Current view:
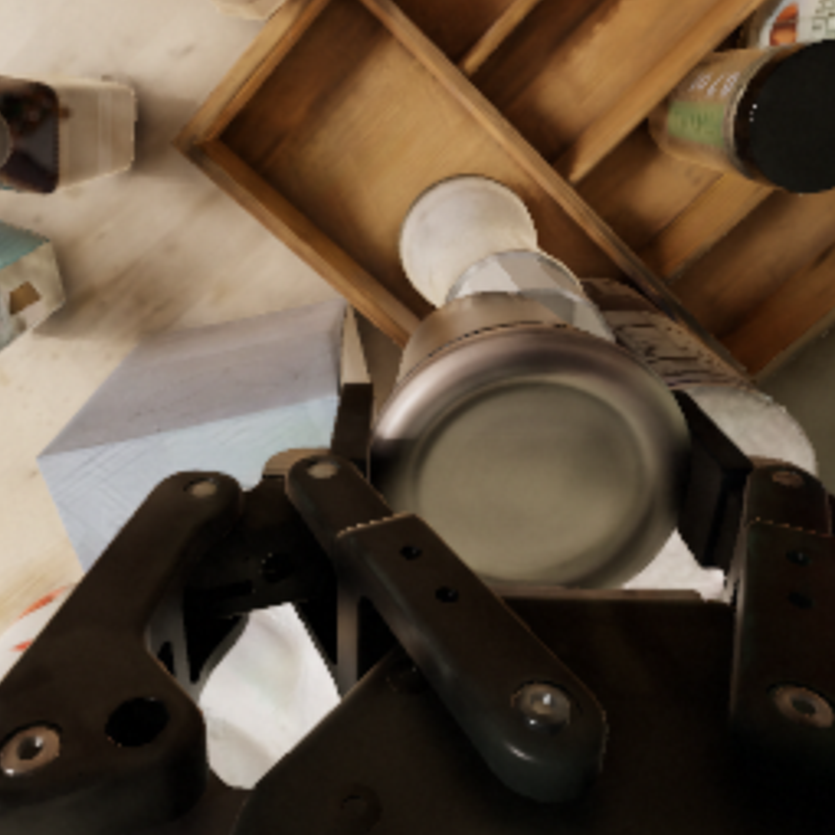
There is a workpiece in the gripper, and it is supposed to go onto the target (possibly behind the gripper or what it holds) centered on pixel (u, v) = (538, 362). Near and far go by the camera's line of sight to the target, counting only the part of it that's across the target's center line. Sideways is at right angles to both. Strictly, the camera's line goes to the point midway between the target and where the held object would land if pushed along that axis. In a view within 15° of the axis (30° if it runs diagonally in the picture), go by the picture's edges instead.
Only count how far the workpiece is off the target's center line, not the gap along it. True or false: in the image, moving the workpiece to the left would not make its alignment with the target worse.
False
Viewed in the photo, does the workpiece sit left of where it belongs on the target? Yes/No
Yes
